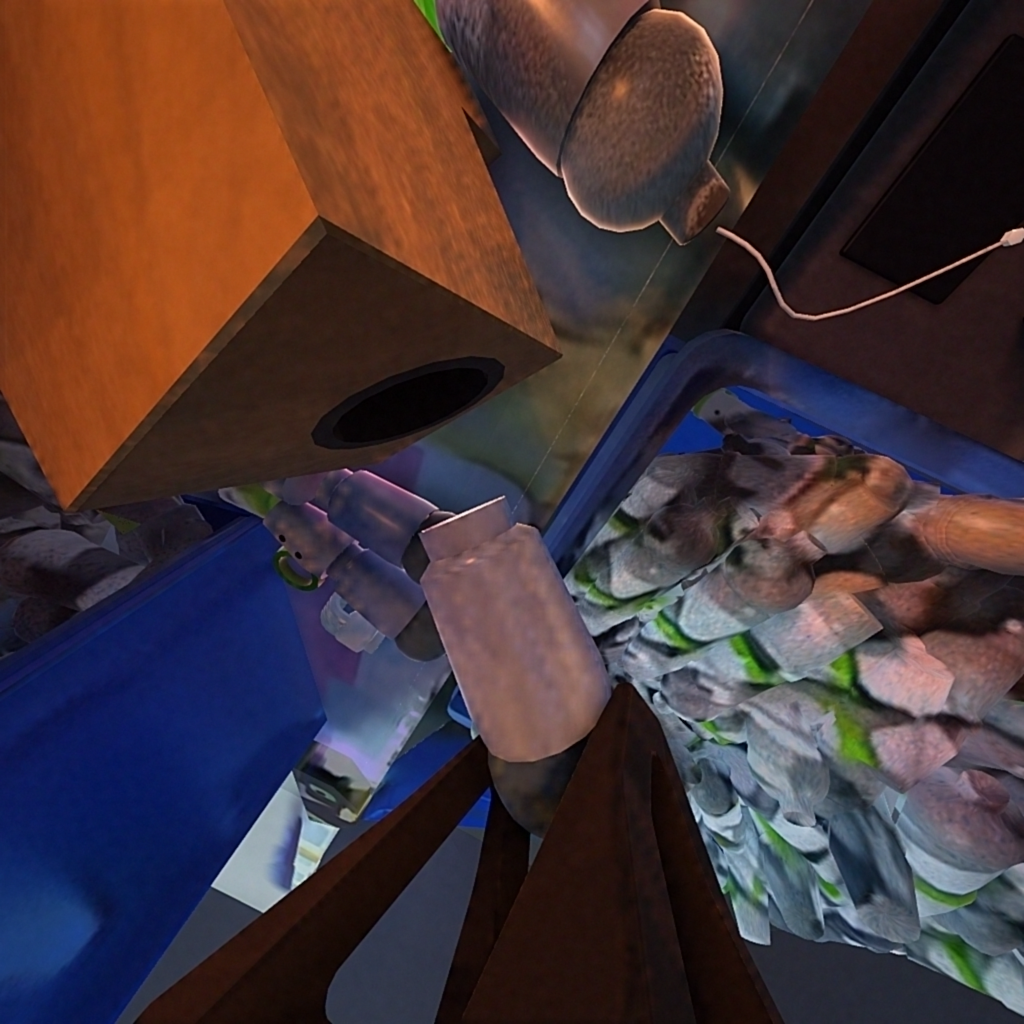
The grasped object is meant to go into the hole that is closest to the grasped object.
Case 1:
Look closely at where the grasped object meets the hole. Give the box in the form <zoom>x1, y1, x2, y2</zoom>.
<zoom>200, 340, 770, 910</zoom>
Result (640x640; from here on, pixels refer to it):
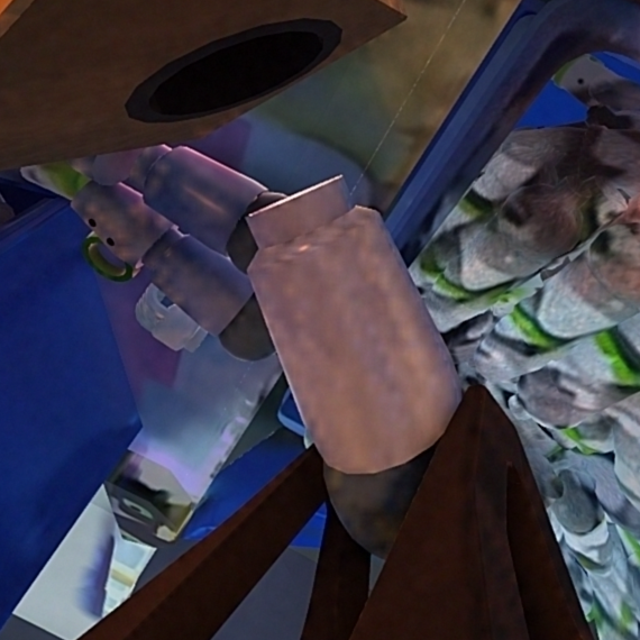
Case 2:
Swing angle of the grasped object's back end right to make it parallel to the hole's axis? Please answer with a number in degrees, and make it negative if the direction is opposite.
0
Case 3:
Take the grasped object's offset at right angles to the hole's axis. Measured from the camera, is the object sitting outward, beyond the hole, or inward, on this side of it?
Outward
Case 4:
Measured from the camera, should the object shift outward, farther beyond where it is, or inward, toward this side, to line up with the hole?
Inward
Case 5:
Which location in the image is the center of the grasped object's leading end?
(294, 195)
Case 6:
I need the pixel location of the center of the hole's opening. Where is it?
(241, 77)
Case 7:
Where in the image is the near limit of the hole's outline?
(227, 46)
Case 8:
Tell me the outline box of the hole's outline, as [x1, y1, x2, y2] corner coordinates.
[148, 31, 323, 115]
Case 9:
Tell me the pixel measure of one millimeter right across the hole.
5.3
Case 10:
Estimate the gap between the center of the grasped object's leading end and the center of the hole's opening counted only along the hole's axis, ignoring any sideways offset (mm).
25 mm
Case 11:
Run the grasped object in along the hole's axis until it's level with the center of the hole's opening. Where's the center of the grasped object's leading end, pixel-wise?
(245, 86)
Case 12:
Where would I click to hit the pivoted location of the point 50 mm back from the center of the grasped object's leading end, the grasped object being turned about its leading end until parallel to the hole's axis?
(387, 405)
